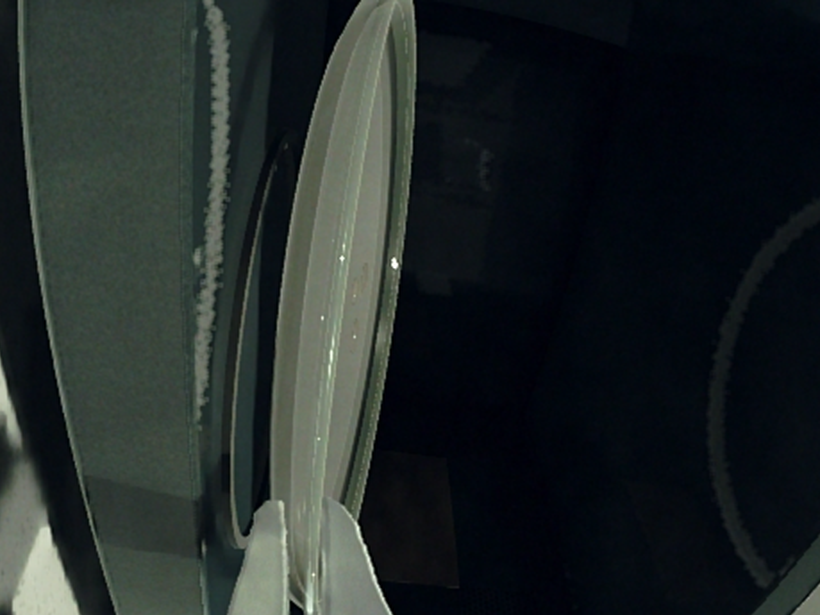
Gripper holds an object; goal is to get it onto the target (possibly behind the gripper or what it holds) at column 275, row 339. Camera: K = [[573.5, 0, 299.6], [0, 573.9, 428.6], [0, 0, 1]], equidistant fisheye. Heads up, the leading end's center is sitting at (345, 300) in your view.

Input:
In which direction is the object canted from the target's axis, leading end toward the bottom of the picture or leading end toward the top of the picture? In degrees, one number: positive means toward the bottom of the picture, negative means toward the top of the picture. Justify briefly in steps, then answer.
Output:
Leading end at (345, 300)
10 mm back along its center line: (366, 303)
If it were straight, that would be at (366, 303)
The difference has a component of 0.2 px toward the bottom of the picture
At about 2.17 px/mm, that's 0.2 / 2.17 = 0.1 mm
Its back end leans asin(0.1 / 10) = 1° that way, so its leading end points toward the top of the picture
Final answer: -1
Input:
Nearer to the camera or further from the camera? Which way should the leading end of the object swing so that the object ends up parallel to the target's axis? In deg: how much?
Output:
7° nearer
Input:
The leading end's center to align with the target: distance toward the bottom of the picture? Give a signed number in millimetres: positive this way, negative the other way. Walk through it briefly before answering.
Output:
Leading end at (345, 300), target at (275, 339)
Gap along the axis ≈ 28.8 mm
Pushed straight on, it lands at (282, 292)
Its miss has a component of 47.5 px toward the top of the picture
Scale that way ≈ 2.19 px/mm
Offset = 47.5 / 2.19 = 21.7 mm
Final answer: 21.7
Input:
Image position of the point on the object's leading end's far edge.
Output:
(367, 311)
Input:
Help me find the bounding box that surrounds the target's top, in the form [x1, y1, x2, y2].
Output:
[231, 128, 303, 547]
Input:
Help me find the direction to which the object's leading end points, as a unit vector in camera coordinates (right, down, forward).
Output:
[-0.97, -0.16, 0.17]
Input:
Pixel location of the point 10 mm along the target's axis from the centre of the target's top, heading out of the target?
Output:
(297, 342)
